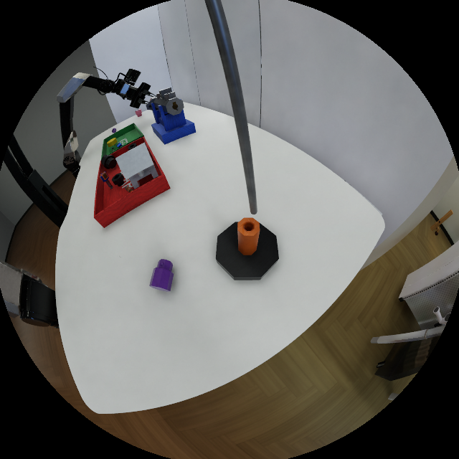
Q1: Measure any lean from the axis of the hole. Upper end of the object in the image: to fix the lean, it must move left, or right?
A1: right

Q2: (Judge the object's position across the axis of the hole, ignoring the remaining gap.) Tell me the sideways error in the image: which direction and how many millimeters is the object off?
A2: Right, 3.9 mm

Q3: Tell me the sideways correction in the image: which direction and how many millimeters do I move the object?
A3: Left, 3.9 mm

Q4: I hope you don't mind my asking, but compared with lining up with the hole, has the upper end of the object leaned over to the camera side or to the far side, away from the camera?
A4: Camera side

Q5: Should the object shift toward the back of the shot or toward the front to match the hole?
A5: Toward the front
